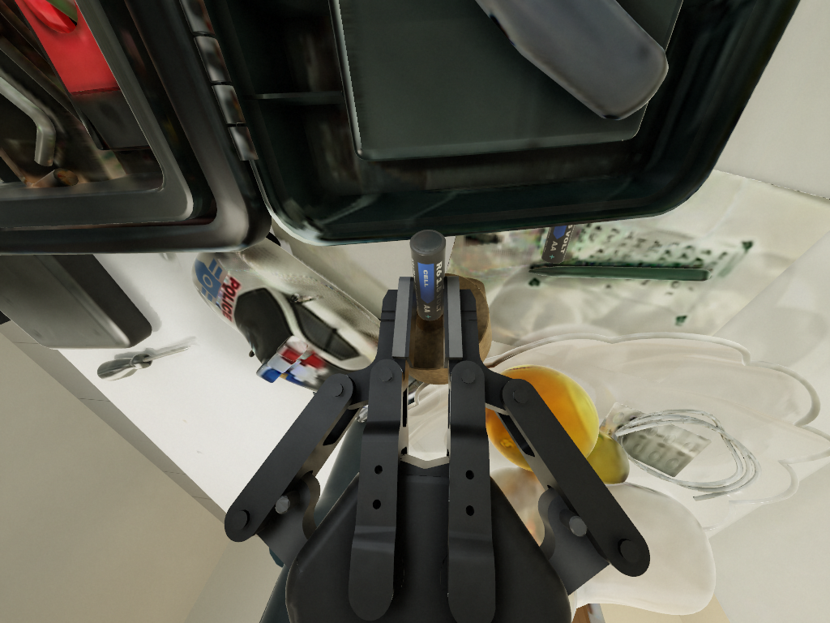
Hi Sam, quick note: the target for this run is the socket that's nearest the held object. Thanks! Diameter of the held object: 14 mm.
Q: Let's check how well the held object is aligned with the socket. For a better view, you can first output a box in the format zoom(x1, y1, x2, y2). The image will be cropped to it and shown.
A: zoom(370, 230, 510, 370)
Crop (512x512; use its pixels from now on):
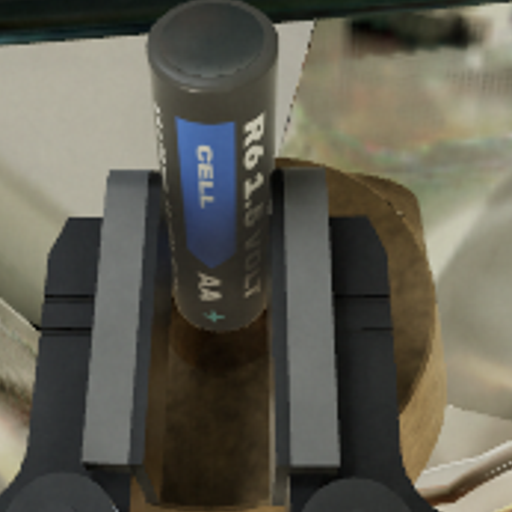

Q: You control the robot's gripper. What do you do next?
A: Swing the held object's back end 12° left and 5° away from the camera, pivoting on its leading end. Move the held object 3 mm away from the camera. Then guide it straight in.

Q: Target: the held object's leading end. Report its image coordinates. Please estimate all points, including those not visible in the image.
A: (221, 295)

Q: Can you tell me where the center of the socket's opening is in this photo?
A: (225, 314)

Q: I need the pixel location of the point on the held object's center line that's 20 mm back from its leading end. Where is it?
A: (218, 212)

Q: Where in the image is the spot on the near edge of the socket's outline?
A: (248, 364)

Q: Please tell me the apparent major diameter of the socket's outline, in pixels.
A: 127

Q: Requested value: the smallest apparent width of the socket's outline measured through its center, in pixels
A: 105

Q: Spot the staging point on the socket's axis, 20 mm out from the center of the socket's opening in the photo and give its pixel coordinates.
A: (189, 241)

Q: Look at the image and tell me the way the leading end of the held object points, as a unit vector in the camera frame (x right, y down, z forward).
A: [0.07, 0.54, 0.84]

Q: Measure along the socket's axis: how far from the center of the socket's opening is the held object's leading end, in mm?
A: 9 mm

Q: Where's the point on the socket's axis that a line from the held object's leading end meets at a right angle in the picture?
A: (210, 284)

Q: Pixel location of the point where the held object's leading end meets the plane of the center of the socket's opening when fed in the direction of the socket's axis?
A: (235, 325)

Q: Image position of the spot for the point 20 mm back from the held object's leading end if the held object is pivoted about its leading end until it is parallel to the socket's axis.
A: (183, 215)

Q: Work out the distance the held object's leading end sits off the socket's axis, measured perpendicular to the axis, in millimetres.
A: 3
